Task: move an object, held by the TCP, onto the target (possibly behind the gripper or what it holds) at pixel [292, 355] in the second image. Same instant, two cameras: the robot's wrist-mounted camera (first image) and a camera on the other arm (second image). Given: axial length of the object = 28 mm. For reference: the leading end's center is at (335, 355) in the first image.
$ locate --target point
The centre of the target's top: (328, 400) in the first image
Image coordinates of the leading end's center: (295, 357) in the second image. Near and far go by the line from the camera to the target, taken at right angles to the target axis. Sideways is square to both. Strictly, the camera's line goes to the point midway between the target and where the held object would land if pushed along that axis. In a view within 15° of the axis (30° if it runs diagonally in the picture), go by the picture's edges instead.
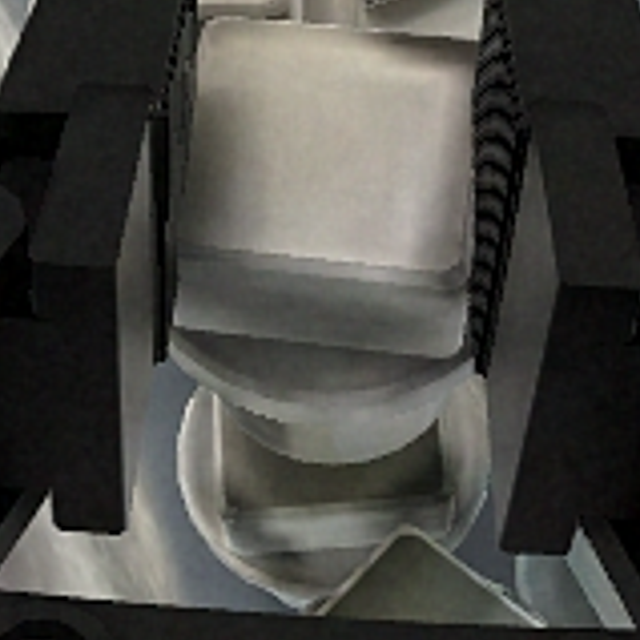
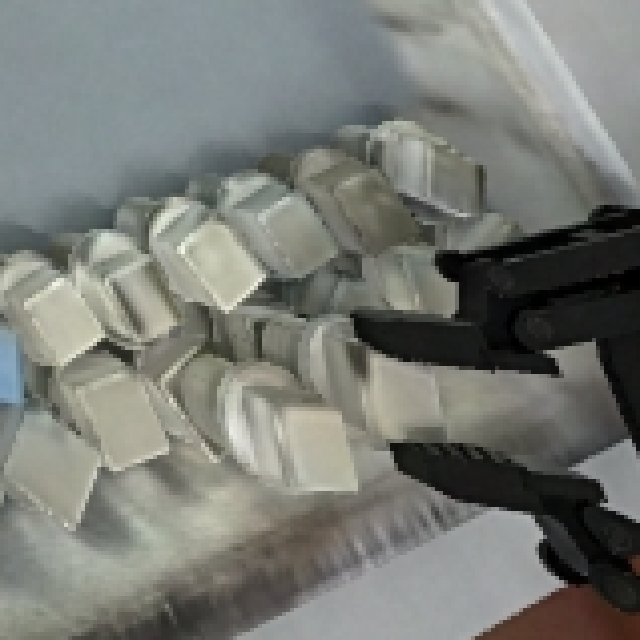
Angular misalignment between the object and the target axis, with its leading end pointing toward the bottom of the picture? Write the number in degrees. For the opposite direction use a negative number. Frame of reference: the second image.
1.4
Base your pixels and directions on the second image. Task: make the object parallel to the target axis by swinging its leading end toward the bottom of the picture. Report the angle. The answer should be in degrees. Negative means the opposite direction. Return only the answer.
-1.4
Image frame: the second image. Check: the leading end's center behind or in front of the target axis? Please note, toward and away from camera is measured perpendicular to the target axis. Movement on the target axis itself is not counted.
in front
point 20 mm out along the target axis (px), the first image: (315, 270)
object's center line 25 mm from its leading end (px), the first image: (329, 168)
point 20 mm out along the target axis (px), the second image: (365, 385)
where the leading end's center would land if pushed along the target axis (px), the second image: (283, 352)
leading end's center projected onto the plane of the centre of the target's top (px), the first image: (337, 375)
